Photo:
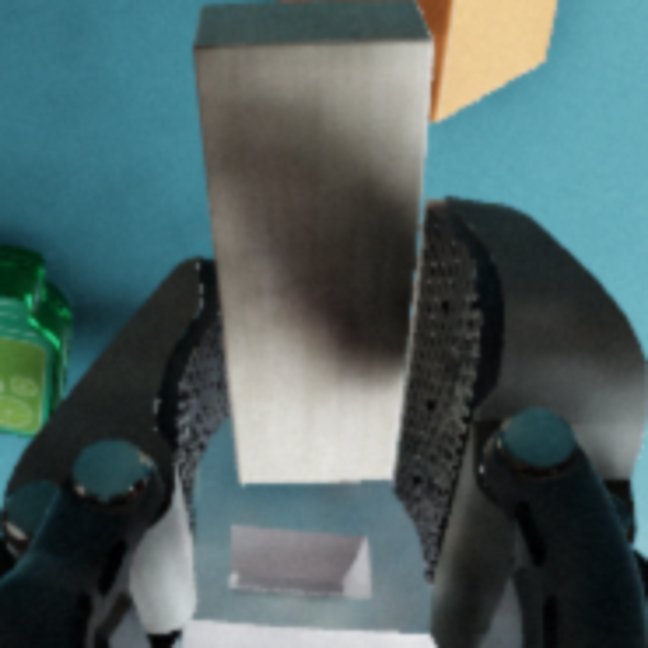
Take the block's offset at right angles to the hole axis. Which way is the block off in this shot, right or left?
It's off to the left.
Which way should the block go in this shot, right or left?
It should go right.
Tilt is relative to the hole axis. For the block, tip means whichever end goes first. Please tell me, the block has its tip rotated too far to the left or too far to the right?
Too far to the right.
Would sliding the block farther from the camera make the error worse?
Yes
